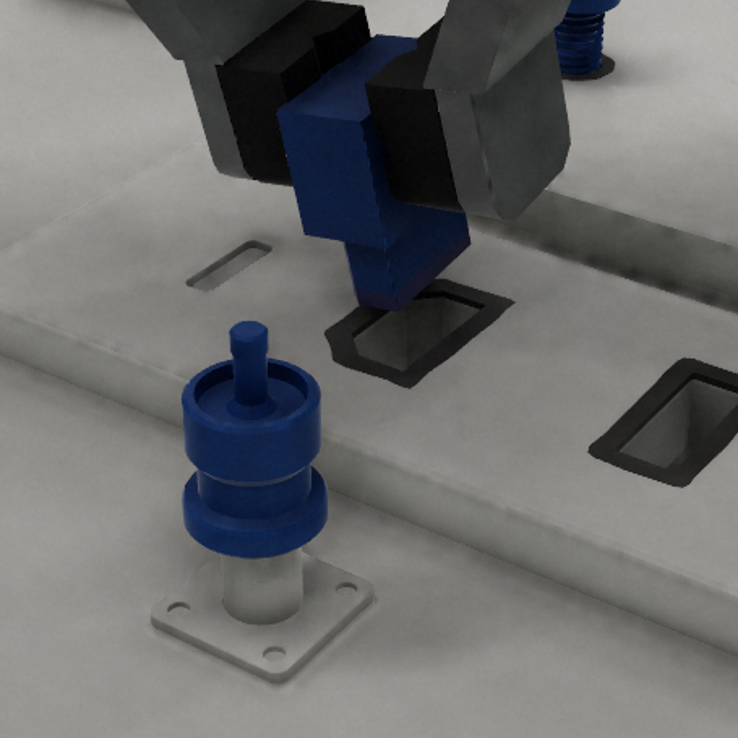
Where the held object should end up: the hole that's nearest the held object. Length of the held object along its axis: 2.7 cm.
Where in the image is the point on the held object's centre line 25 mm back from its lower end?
[371, 89]

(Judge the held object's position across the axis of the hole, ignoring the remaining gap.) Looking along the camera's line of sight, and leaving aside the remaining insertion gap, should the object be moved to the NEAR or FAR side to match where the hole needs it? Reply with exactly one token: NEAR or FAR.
NEAR

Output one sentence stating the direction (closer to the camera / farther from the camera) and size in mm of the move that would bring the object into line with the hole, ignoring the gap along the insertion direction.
Move it 6.2 mm closer to the camera.

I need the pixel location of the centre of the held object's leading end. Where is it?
[409, 272]

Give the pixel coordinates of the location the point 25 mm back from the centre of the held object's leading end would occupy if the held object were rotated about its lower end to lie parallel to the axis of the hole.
[411, 86]

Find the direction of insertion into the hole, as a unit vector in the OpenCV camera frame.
[-0.01, 0.85, 0.52]

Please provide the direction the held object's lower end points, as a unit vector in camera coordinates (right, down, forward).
[0.17, 0.84, 0.51]

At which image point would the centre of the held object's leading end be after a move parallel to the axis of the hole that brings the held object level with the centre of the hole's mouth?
[409, 299]

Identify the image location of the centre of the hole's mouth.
[411, 325]

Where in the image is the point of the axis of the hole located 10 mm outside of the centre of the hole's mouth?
[412, 253]

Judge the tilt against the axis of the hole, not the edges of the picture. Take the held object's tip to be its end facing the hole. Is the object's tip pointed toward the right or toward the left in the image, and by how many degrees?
Toward the right, 11°

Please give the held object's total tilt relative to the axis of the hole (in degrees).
11 deg
